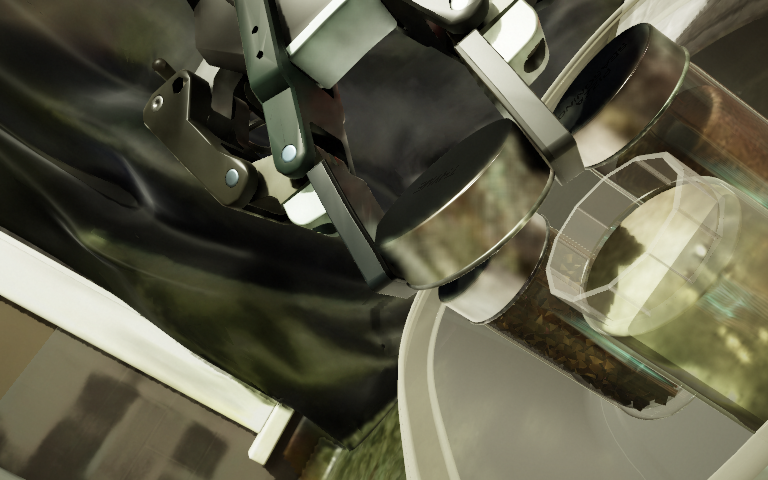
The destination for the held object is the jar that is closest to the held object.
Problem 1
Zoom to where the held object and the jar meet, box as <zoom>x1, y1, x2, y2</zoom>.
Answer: <zoom>250, 0, 690, 440</zoom>
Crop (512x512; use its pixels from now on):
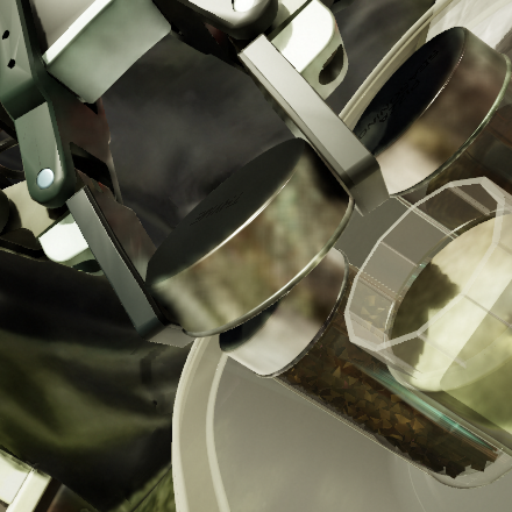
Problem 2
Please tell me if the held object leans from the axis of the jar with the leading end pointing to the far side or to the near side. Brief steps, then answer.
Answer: If it were straight, the held object would be seen about 74° from end-on
It's seen about 71° from end-on
Its rear end leans 74 - 71 = 3° to the near side, so its leading end points to the far side
Final answer: Far side
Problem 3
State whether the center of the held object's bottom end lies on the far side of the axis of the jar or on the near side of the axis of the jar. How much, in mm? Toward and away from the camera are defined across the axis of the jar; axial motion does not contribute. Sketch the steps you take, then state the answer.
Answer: Leading end at [262, 259], jar at [414, 263]
Gap along the axis ≈ 20.7 mm
Pushed straight on, it lands at [341, 310]
Its miss has a component of 28.8 px to the far side
Scale that way ≈ 2.33 px/mm
Offset = 28.8 / 2.33 = 12.4 mm
Final answer: Far side, 12.4 mm
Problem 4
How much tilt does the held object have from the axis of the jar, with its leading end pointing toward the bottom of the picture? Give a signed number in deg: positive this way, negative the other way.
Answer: 15
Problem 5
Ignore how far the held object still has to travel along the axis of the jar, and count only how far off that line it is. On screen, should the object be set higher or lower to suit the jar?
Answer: higher
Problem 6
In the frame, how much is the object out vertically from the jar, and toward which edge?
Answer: 15.6 mm, toward the bottom edge
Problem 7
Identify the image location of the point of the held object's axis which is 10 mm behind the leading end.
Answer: [231, 224]
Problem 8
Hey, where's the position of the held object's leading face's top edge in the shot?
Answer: [346, 186]
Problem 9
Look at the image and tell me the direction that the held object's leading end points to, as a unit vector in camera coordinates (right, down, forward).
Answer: [0.68, 0.70, 0.22]
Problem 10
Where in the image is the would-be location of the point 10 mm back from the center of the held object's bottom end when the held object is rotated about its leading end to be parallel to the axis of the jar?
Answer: [222, 233]
